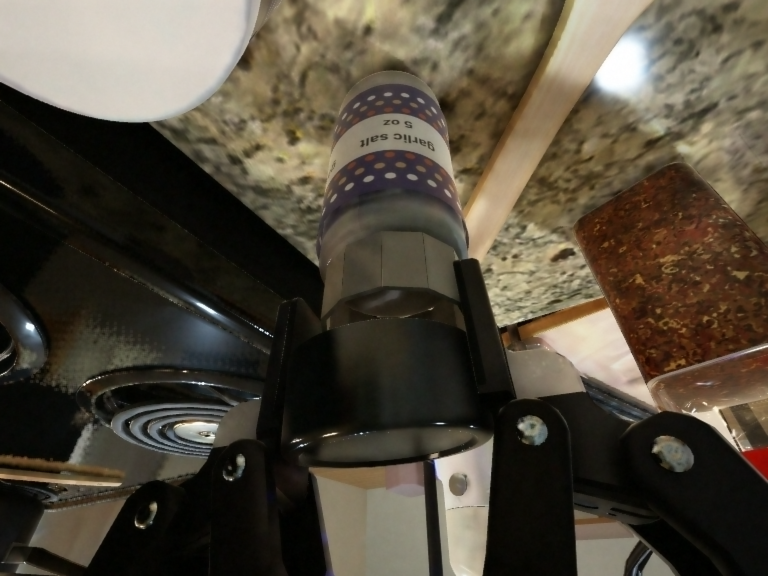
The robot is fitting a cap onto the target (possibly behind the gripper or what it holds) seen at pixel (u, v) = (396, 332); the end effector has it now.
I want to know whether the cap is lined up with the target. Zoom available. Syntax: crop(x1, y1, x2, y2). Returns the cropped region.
crop(140, 100, 480, 440)
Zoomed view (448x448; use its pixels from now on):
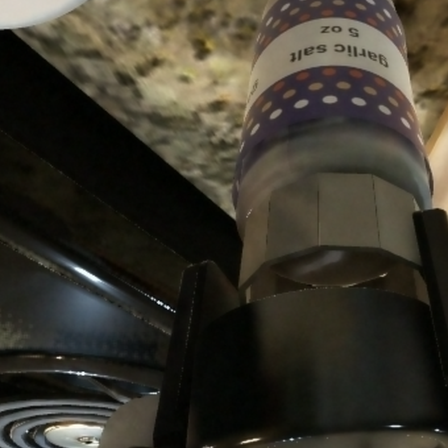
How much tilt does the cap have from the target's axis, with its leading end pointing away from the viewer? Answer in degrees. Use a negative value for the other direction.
-6
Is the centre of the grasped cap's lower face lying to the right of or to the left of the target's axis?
left
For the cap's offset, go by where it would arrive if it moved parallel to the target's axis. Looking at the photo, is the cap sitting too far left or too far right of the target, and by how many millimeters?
Too far left, 3 mm
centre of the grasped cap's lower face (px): [322, 341]
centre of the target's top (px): [338, 306]
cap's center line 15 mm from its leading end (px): [327, 425]
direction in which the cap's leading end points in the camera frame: [-0.06, -0.84, 0.54]
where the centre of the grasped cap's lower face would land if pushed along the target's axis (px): [321, 305]
